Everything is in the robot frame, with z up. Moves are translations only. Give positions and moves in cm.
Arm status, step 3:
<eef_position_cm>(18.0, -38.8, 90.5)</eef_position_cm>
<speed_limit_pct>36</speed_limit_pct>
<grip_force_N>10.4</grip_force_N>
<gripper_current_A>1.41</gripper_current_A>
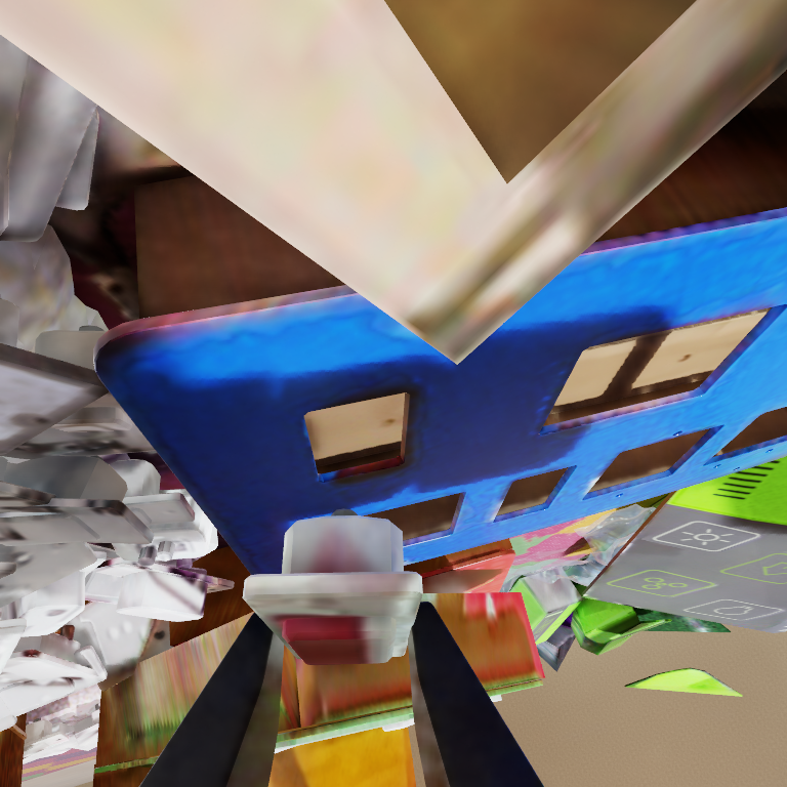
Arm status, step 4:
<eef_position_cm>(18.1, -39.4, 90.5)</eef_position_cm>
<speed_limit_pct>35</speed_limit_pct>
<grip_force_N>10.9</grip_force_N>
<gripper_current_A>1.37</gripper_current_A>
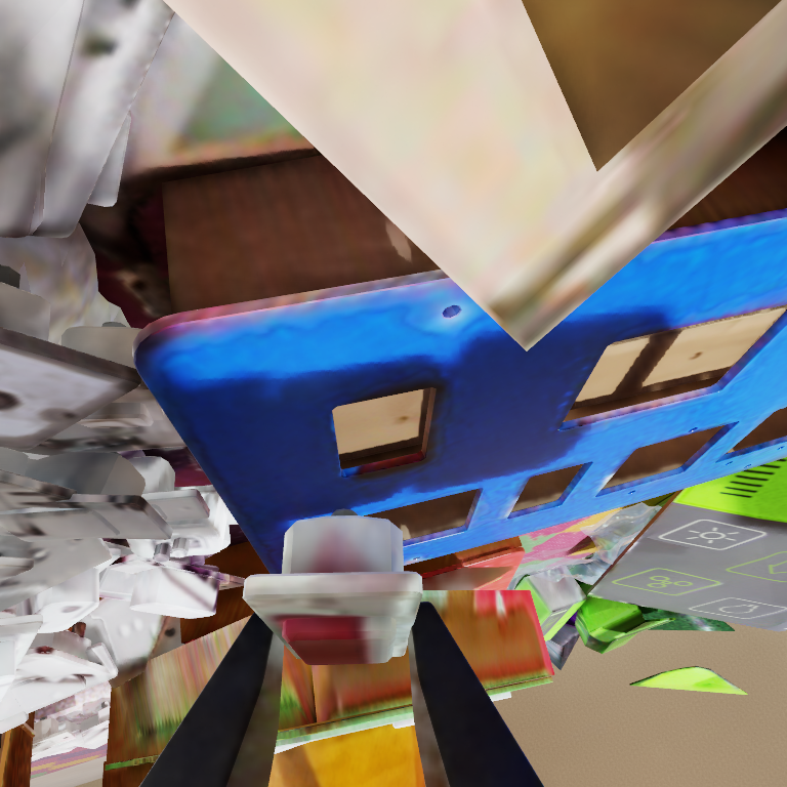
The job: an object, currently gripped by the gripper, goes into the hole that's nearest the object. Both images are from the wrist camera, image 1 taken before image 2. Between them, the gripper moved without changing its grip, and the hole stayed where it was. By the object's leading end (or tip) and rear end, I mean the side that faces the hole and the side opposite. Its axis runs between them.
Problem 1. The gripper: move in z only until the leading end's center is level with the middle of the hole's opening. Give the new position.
(18.1, -39.4, 88.7)
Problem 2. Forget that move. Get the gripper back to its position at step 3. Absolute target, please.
(18.0, -38.8, 90.5)
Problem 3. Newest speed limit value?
35%
